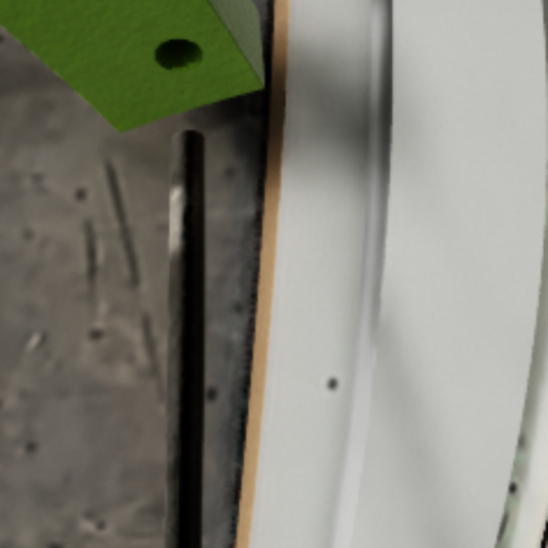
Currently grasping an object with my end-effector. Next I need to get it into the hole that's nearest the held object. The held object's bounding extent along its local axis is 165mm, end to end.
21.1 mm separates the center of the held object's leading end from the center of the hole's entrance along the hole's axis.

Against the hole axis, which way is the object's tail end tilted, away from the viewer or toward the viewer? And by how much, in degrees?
Away, 2°
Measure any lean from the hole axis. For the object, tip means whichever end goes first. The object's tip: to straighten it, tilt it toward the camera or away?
Away, by 2°.
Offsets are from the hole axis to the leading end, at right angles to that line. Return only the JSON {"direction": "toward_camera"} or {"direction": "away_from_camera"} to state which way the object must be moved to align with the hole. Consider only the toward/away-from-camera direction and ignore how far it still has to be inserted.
{"direction": "toward_camera"}
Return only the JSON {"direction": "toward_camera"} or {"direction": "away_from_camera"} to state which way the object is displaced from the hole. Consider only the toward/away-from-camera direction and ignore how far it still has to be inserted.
{"direction": "away_from_camera"}
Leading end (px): (188, 139)
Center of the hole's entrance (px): (178, 55)
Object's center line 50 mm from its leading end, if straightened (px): (183, 356)
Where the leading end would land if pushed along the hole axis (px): (189, 74)
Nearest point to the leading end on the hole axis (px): (176, 120)
